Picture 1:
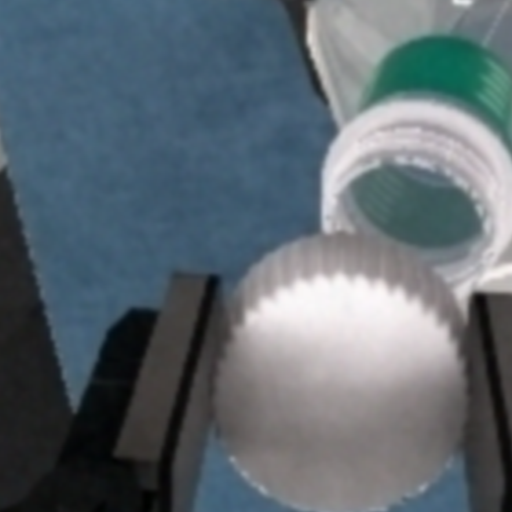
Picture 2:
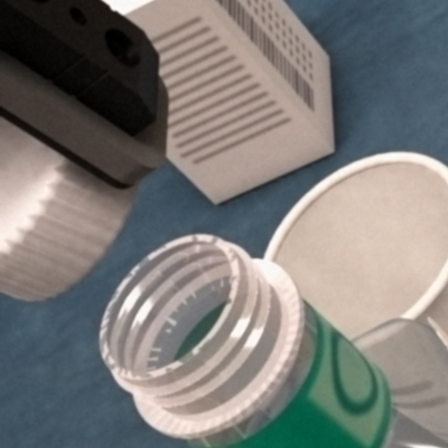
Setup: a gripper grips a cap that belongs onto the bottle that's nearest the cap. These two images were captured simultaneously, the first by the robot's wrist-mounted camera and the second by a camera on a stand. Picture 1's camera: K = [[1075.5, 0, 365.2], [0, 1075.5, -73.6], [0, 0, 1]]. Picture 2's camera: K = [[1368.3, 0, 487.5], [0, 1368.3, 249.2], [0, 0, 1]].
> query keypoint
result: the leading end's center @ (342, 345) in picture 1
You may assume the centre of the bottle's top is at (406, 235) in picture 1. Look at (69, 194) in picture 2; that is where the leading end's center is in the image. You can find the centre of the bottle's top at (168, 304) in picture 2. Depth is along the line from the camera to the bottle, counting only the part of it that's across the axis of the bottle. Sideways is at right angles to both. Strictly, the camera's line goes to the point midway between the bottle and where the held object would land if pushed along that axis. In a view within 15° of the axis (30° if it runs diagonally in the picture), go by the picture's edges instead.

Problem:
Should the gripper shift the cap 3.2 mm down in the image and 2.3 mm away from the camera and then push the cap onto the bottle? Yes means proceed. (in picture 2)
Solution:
No. Swing the cap's back end 14.1 deg up in the image, pivoting on its leading end. Then make that move, and push it straight on.
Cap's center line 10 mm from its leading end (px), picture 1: (341, 385)
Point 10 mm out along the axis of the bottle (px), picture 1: (396, 267)
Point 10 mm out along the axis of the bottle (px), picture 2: (133, 274)
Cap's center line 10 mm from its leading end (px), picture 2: (17, 170)
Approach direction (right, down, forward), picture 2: [0.44, 0.54, 0.72]
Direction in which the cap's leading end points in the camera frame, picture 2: [0.59, 0.35, 0.72]
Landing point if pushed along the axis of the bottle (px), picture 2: (186, 296)
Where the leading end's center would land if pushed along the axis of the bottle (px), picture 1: (384, 231)
